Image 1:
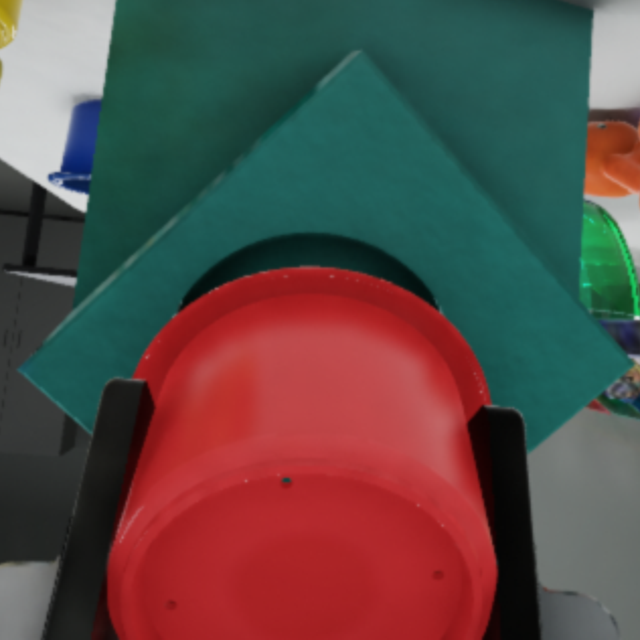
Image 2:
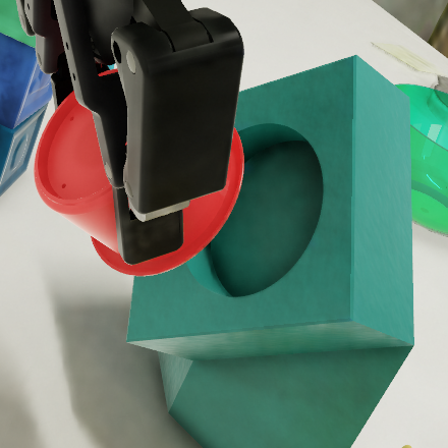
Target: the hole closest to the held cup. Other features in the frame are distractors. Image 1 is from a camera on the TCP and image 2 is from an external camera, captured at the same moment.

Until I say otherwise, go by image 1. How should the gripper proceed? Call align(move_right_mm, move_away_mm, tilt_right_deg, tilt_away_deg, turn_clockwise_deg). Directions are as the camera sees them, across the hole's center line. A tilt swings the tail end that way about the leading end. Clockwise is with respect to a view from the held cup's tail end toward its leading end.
align(-0.2, 7.7, 1, -9, 0)
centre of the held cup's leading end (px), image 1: (311,426)
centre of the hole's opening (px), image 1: (310,375)
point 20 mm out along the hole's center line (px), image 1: (310,411)
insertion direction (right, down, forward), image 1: [-0.08, -0.23, 0.97]
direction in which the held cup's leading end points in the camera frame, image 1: [-0.05, -0.37, 0.93]
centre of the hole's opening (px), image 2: (247,207)
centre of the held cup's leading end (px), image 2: (166,189)
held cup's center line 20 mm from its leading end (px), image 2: (134,165)
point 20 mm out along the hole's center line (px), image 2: (216,191)
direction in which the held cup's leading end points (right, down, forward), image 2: [0.53, 0.48, 0.70]
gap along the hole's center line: 42 mm
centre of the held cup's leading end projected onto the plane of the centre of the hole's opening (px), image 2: (236,222)
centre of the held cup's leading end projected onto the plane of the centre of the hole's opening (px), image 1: (311,346)
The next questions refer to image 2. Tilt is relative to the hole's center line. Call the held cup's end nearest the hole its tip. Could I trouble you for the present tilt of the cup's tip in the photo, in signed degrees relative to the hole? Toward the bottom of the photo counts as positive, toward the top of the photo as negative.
+8.1°
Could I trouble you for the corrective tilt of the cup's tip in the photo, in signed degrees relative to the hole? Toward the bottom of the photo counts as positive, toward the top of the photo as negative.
-8.1°
